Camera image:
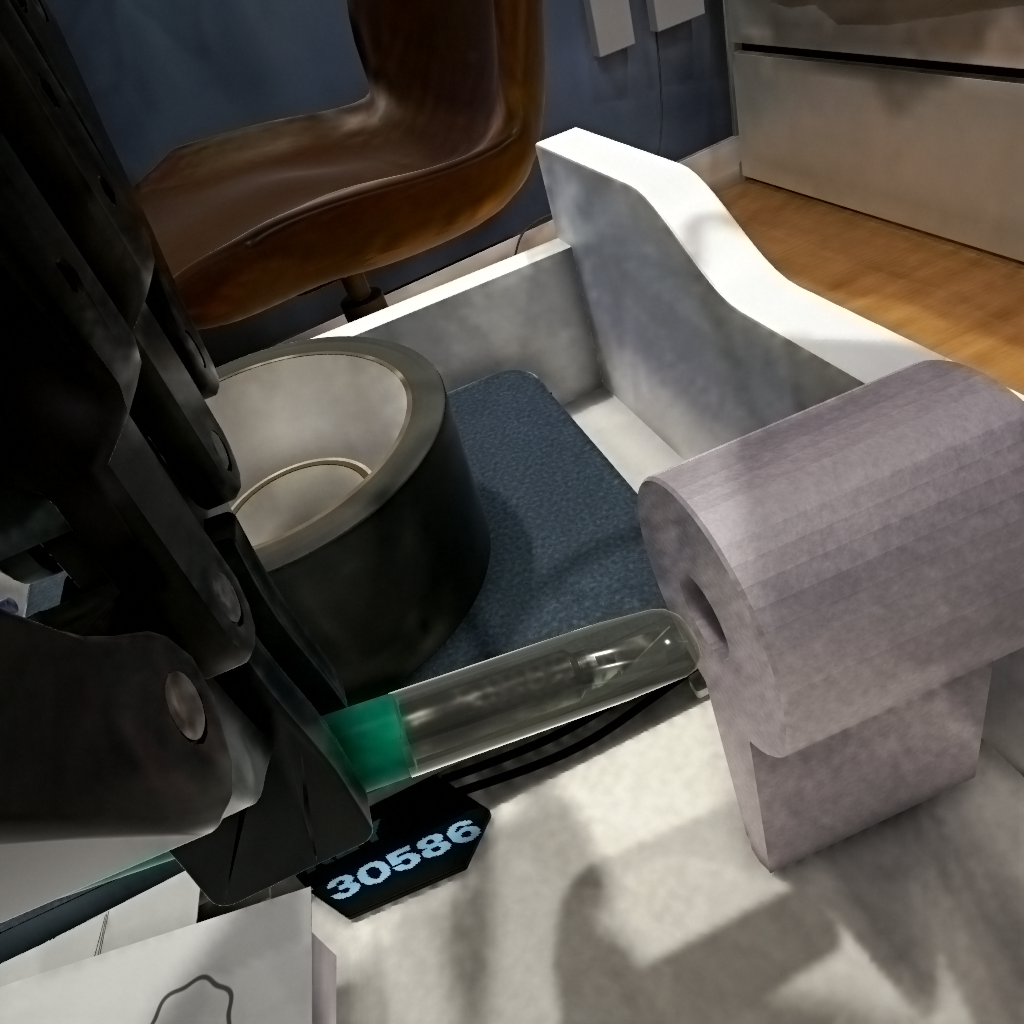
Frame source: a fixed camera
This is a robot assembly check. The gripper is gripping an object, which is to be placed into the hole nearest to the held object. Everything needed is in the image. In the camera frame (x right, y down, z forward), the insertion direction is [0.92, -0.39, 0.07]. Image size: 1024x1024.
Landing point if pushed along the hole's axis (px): [713, 624]
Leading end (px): [690, 634]
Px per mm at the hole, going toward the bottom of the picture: 6.6
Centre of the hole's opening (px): [703, 615]
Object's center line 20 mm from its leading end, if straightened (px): [569, 687]
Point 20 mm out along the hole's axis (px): [586, 667]

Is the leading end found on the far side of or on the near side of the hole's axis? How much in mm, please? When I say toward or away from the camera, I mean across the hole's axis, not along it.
3.4 mm to the near side

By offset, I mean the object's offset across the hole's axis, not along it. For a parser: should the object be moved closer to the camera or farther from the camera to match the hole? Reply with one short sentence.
It should be moved farther from the camera.
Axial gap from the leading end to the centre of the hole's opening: 3.8 mm
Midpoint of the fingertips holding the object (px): [292, 779]

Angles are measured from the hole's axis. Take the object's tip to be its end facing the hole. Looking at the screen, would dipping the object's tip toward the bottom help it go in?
No

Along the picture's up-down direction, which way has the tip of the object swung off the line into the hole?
Downward

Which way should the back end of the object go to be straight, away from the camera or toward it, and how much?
Away from the camera, 6 degrees.

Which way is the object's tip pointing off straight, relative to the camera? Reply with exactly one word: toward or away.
away
